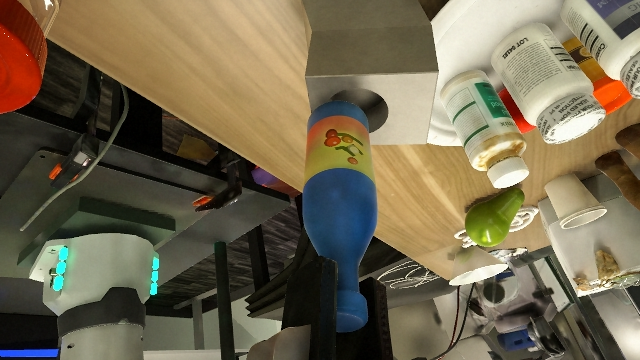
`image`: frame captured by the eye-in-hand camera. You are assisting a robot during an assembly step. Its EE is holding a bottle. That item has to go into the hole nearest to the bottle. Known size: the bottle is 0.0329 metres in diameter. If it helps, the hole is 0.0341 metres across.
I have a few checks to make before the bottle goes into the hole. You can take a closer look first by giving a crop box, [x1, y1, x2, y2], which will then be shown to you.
[190, 10, 540, 360]
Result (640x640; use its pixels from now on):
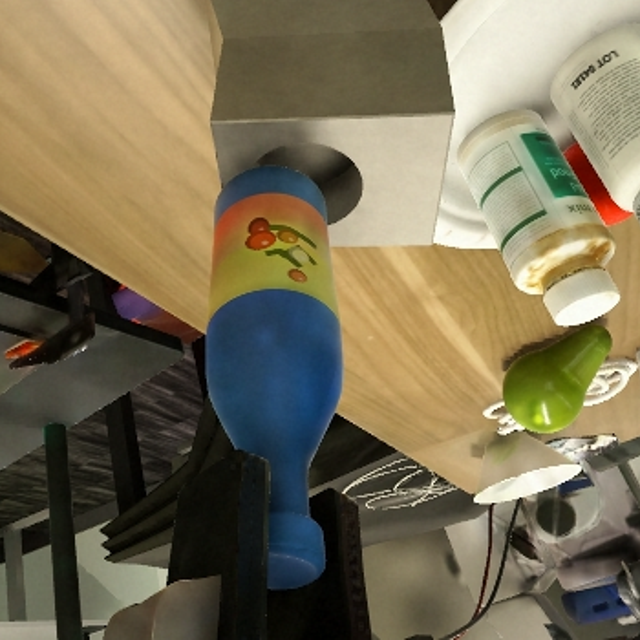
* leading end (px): (269, 211)
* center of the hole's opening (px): (304, 188)
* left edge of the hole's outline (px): (245, 186)
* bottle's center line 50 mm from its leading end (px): (273, 335)
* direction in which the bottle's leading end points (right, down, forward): [0.02, -0.70, 0.71]
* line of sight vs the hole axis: 44°
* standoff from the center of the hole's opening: 4.9 mm
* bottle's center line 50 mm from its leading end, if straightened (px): (259, 355)
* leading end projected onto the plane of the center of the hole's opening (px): (270, 199)
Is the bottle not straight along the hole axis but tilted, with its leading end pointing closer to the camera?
no
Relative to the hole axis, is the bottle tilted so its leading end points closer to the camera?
no
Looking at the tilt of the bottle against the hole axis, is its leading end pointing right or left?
left
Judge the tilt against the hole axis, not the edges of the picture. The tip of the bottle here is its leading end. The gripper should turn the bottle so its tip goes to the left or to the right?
So the tip goes to the right.
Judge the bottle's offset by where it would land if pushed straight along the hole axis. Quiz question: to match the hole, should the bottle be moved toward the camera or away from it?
Toward it
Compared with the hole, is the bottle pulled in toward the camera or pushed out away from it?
Pushed out
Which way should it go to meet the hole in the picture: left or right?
Right
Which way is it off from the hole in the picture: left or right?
Left
